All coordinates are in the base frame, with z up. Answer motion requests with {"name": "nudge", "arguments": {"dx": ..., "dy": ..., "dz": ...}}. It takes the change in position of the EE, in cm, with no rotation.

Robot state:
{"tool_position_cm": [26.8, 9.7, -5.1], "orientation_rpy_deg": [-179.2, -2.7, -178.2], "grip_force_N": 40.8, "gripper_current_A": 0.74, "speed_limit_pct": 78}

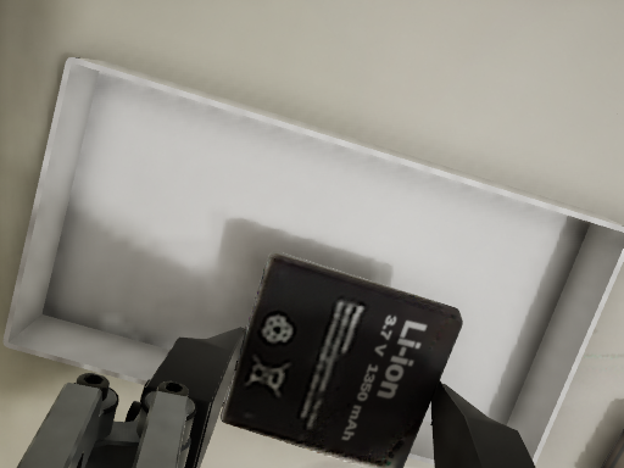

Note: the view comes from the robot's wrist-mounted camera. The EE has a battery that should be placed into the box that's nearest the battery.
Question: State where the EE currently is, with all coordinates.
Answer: [26.8, 9.7, -5.1]
